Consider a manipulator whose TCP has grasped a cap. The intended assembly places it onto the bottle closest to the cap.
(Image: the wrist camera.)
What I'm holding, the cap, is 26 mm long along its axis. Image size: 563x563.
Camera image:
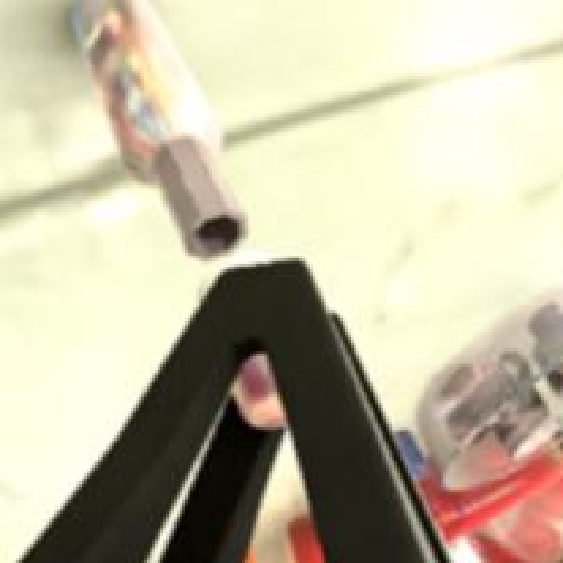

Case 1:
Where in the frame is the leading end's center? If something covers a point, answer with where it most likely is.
[239, 282]
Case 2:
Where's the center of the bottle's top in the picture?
[216, 235]
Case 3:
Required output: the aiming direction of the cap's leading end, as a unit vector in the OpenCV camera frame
[-0.39, -0.66, 0.64]
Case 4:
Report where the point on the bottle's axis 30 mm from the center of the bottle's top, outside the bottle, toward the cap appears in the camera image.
[281, 363]
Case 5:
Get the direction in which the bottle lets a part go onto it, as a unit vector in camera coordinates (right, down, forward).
[-0.41, -0.64, 0.65]
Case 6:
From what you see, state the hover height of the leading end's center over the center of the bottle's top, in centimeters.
1.0
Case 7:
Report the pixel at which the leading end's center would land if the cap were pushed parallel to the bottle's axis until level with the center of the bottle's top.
[221, 246]
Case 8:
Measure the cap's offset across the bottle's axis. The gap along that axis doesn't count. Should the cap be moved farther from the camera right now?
No
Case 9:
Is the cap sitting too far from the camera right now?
Yes
